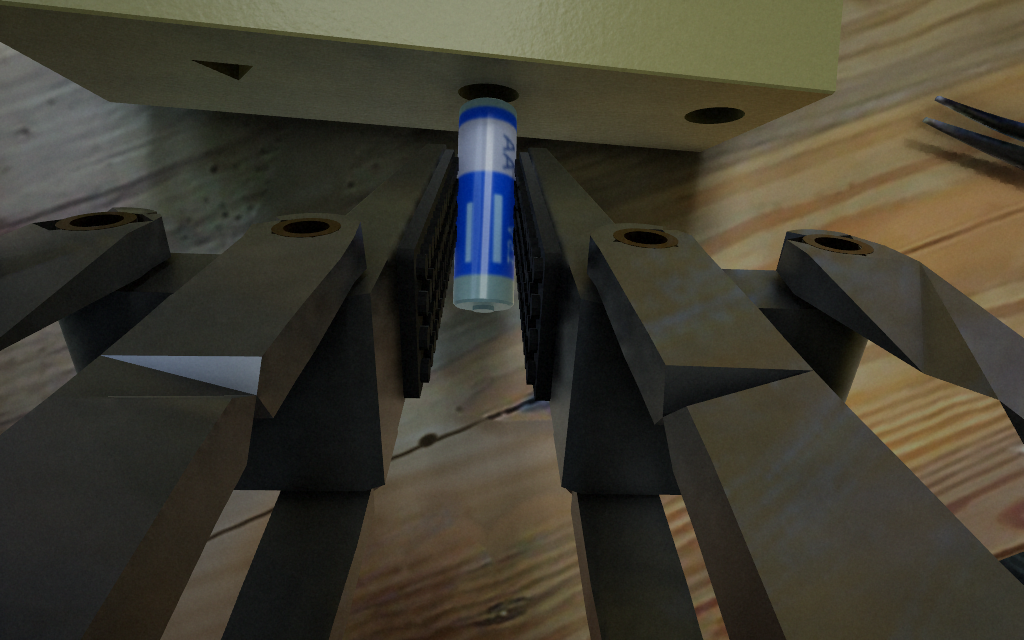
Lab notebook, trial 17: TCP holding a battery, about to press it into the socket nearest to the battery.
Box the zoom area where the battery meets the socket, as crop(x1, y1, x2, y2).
crop(350, 40, 620, 310)
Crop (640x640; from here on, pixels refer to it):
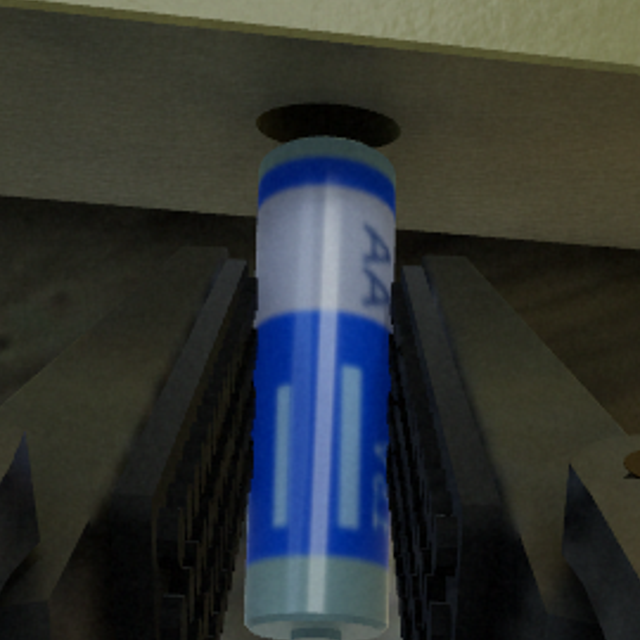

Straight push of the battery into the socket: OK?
Not yet. Swing the battery's tail end 12.9° away from the viewer, pivoting on its leading end. Then slide it straight in.

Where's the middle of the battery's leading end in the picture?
(327, 170)

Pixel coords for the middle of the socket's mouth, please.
(328, 128)

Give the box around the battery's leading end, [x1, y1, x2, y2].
[259, 132, 395, 203]

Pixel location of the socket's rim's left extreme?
(255, 124)

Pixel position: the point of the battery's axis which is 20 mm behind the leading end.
(323, 356)

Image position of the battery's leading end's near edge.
(328, 132)

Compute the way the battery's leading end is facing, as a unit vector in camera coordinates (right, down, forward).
[0.02, -0.99, 0.15]

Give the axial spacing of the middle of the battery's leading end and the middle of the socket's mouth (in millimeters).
4.0

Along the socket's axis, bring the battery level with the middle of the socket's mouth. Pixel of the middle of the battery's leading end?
(329, 129)

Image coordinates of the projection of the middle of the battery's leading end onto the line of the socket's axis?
(327, 169)
